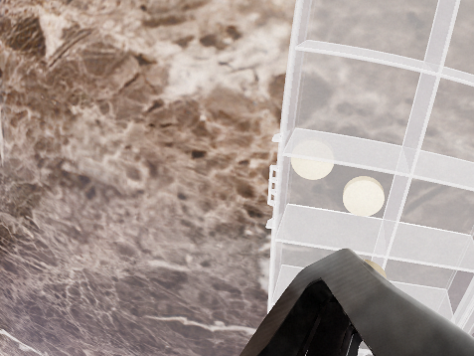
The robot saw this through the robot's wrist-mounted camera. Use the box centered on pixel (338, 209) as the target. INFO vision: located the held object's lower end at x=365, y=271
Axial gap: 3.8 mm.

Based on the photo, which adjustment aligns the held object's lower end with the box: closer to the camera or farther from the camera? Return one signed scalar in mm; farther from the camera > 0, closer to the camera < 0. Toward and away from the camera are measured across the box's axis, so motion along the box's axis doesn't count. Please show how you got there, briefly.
Leading end at x=365, y=271, box at x=338, y=209
Gap along the axis ≈ 3.8 mm
Pushed straight in, it lands at x=364, y=262
Its miss has a component of 51.8 px farther from the camera
Scale that way ≈ 3.11 px/mm
Offset = 51.8 / 3.11 = 16.7 mm
Answer: -16.7
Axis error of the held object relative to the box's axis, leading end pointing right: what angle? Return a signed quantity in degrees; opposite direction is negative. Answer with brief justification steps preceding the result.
Leading end at x=365, y=271
10 mm back along its center line: x=357, y=299
If it were straight, that would be at x=365, y=297
The difference has a component of 7.9 px left
At about 4.01 px/mm, that's 7.9 / 4.01 = 2.0 mm
Its back end leans asin(2.0 / 10) = 12° that way, so its leading end points right
Answer: 12
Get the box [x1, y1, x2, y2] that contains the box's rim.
[275, 156, 409, 256]
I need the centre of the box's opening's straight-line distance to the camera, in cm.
9.3 cm
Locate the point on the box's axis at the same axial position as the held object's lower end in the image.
x=337, y=217
